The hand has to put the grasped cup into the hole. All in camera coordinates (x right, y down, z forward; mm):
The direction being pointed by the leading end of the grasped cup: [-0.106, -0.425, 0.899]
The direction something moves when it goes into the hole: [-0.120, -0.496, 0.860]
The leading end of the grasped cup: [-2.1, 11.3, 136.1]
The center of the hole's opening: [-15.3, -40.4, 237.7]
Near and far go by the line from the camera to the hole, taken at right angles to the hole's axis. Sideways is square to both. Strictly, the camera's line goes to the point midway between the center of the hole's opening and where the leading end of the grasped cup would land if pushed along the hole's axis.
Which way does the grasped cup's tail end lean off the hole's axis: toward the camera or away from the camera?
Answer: Toward

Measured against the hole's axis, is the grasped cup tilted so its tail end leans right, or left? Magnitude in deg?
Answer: 0°

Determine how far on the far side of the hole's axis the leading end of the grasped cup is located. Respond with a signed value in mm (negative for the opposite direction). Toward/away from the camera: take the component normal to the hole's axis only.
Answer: -6
